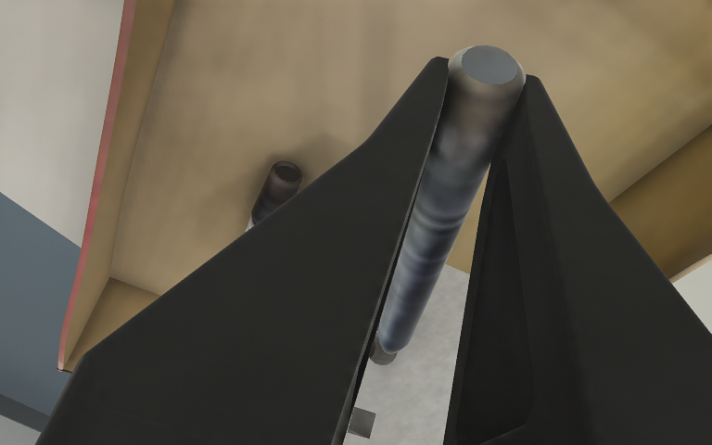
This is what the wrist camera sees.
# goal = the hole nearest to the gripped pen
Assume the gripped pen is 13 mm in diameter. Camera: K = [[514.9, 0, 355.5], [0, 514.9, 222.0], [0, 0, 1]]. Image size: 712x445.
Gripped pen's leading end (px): (390, 346)
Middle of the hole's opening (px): (382, 347)
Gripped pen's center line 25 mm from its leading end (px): (397, 325)
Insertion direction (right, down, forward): [-0.37, 0.19, 0.91]
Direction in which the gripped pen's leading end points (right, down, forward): [-0.05, 0.52, 0.86]
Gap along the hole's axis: 1.8 mm
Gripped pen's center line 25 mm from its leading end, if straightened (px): (419, 348)
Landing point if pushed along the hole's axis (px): (388, 346)

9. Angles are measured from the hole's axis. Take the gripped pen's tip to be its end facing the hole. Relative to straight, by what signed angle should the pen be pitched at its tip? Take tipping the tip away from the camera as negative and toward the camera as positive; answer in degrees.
+20°

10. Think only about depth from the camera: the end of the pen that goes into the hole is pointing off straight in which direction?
Away from the camera

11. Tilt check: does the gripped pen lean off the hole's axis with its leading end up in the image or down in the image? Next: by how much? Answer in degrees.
18° down

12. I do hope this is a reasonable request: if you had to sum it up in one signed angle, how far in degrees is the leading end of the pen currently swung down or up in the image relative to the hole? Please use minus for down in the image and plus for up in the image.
-18°

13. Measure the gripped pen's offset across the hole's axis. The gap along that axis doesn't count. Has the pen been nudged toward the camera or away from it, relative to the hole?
Away from it
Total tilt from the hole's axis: 26°
